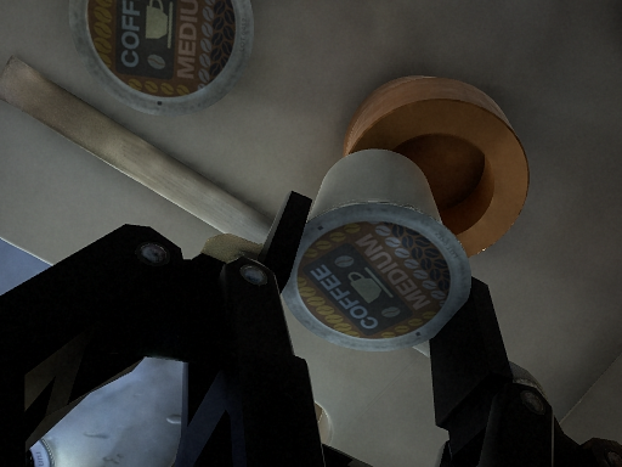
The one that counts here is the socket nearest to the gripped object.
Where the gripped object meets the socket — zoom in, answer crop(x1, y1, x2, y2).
crop(170, 70, 530, 430)
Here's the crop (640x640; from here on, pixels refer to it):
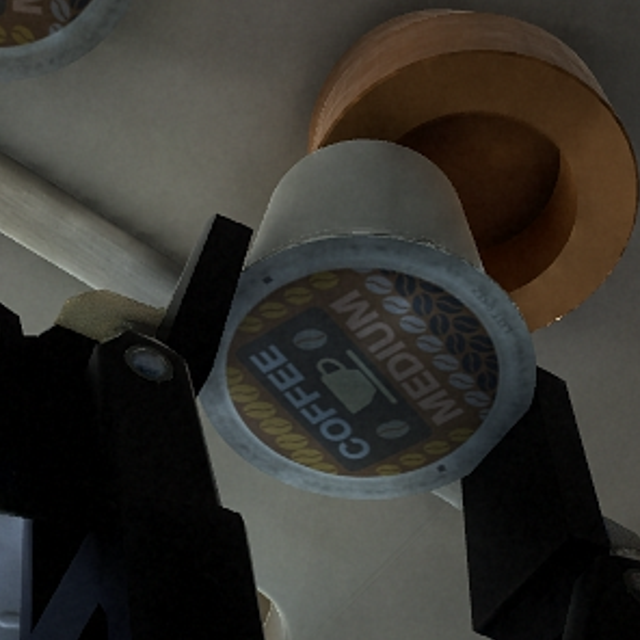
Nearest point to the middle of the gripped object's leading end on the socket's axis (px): [471, 236]
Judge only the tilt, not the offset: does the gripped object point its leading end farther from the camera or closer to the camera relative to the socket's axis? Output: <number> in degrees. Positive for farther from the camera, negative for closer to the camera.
-4
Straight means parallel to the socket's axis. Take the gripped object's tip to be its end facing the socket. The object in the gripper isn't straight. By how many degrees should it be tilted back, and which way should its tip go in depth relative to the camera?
4°, tip away from the camera
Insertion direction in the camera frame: [0.12, -0.51, 0.85]
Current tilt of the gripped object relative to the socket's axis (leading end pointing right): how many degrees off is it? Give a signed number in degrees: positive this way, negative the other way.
0
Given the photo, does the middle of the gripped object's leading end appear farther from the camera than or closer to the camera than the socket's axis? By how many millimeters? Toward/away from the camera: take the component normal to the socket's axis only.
Closer, 3.8 mm
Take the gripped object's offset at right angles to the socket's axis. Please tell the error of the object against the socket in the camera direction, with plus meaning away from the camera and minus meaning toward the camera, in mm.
-3.8 mm
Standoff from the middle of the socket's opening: 10.3 mm
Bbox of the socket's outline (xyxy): [361, 111, 576, 301]
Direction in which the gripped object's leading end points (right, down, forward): [0.11, -0.57, 0.82]
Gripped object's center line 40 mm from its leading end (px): [361, 360]
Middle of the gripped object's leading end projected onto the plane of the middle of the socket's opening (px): [364, 202]
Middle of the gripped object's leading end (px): [363, 226]
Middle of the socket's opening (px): [467, 211]
